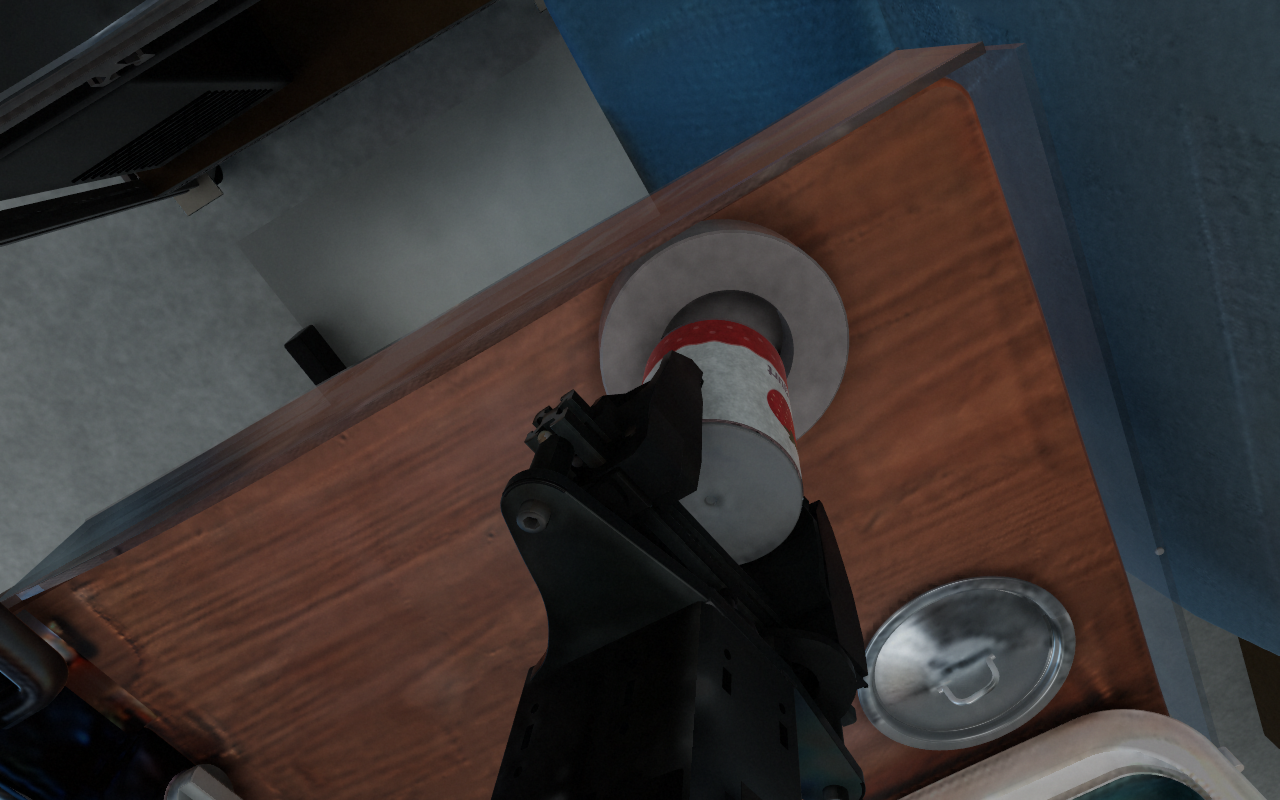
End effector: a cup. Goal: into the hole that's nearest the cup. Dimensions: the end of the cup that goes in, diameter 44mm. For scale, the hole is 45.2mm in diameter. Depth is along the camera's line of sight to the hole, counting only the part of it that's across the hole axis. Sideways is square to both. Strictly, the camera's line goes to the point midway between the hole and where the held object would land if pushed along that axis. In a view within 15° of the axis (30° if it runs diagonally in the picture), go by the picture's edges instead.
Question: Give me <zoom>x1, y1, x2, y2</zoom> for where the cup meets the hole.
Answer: <zoom>530, 250, 850, 570</zoom>
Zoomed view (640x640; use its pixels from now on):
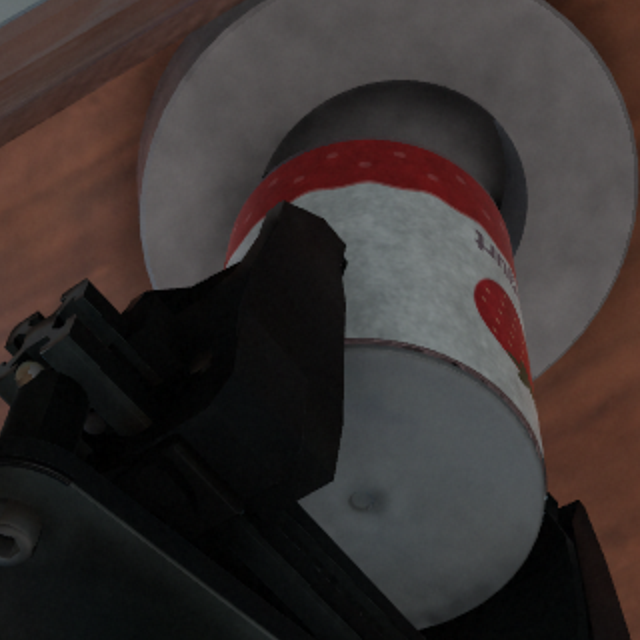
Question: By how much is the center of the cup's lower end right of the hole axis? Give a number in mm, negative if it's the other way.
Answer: -6.7
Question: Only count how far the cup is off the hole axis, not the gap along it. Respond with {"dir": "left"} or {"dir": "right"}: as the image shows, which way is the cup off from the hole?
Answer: {"dir": "left"}
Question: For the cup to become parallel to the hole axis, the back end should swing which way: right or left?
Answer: Right
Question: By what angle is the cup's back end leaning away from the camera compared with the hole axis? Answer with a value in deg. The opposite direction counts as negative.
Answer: +2
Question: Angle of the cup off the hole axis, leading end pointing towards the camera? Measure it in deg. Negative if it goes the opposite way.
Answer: +2
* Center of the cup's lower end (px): [368, 261]
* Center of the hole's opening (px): [392, 214]
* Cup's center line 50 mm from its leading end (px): [362, 451]
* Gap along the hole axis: 15.0 mm
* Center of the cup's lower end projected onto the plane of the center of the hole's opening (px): [353, 227]
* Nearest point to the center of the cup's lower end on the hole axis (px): [409, 246]
